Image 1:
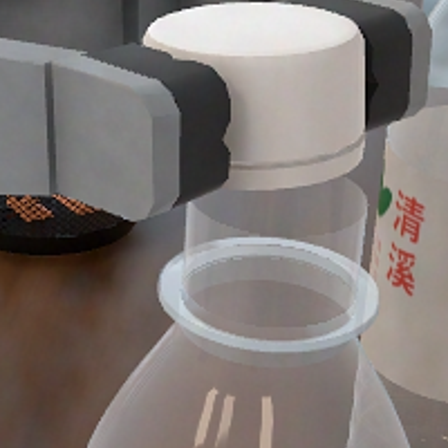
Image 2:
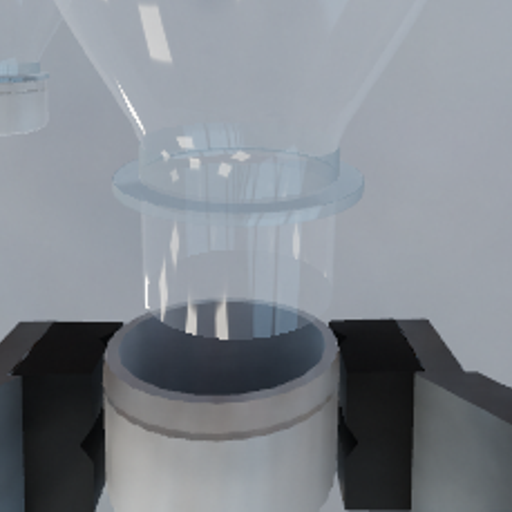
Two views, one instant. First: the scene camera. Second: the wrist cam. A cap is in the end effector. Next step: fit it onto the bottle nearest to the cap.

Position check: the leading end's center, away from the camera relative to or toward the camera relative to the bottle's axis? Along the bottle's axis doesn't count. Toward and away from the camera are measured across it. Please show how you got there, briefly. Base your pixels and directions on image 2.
Image 2: leading end at (223, 340), bottle at (240, 186)
Image 1: leading end at (255, 153), bottle at (269, 283)
Let g be the gap along the axis, d the offset away from image 2's camera, and s the offset to the right in image 2
s ≈ -2.0 mm
In image 2 it looks 20.5 mm out along the axis: 0.96 g - 0.29 d = 20.5
In image 1 it looks -3.7 mm across the axis (right is positive): 0.76 d + 0.65 s = -3.7
Solving: g = 20.4 mm, d = -3.2 mm
Answer: toward

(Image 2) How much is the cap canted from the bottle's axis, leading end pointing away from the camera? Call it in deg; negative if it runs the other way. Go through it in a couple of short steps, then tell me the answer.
Leading end at (223, 340)
10 mm back along its center line: (223, 412)
If it were straight, that would be at (223, 407)
The difference has a component of 6.3 px toward the camera
At about 5.05 px/mm, that's 6.3 / 5.05 = 1.2 mm
Its tail end leans asin(1.2 / 10) = 7° that way, so its leading end points away from the camera
Answer: 7
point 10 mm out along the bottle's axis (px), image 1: (275, 223)
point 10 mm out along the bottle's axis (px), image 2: (239, 256)
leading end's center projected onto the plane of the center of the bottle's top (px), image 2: (224, 193)
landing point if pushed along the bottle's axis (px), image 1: (244, 279)

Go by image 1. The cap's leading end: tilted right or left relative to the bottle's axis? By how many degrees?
right, 5°

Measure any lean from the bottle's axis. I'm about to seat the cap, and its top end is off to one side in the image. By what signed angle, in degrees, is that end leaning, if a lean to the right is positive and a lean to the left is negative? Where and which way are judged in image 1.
-5°

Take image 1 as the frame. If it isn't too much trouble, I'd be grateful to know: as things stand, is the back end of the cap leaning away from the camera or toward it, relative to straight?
Away

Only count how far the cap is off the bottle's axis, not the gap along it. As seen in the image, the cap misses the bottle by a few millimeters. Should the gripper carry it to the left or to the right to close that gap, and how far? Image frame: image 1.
To the right, 3.7 mm
